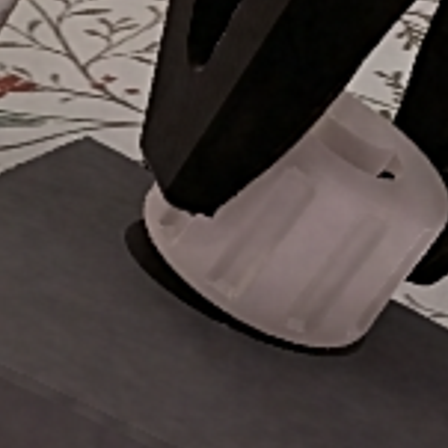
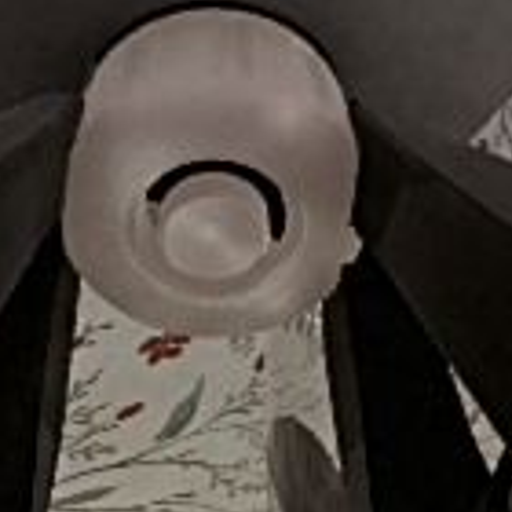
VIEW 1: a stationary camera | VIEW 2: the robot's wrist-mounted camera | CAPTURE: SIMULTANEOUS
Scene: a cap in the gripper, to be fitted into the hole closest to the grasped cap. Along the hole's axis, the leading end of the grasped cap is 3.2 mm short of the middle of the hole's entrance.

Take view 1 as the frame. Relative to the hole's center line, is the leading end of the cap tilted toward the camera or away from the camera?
Away
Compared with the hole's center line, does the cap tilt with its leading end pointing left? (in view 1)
Yes
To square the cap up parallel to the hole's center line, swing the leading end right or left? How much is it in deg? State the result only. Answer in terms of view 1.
Right, 6°
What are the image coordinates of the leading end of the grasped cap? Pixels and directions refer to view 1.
[262, 262]
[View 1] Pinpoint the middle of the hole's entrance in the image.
[251, 285]
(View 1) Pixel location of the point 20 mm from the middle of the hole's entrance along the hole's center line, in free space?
[332, 139]
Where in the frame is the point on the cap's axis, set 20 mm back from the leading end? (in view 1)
[357, 130]
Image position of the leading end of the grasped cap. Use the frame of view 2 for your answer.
[213, 133]
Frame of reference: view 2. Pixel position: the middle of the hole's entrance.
[212, 115]
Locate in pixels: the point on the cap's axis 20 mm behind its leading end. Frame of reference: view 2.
[213, 233]
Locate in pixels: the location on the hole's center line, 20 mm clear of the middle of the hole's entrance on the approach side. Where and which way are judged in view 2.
[214, 239]
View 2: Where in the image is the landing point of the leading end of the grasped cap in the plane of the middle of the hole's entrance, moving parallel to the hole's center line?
[213, 116]
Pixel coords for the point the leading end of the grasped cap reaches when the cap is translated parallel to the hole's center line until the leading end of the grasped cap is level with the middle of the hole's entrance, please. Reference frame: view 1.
[250, 285]
